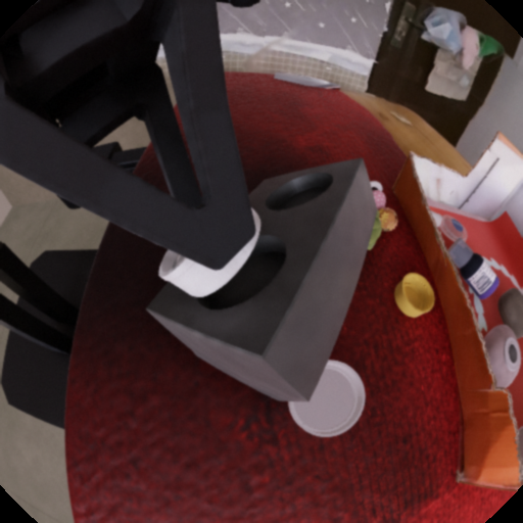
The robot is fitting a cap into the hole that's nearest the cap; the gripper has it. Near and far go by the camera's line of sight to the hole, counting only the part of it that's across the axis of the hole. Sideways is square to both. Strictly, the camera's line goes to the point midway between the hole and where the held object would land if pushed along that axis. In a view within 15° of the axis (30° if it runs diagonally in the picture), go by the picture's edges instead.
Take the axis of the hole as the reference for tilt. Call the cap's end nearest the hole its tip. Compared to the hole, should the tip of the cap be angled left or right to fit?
Left.
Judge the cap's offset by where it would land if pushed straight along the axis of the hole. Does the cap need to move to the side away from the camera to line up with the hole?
No
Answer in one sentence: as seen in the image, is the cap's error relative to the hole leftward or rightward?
Its error is leftward.
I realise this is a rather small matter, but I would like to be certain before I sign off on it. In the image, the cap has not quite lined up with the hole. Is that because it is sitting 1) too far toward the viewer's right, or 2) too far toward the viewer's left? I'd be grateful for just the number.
2
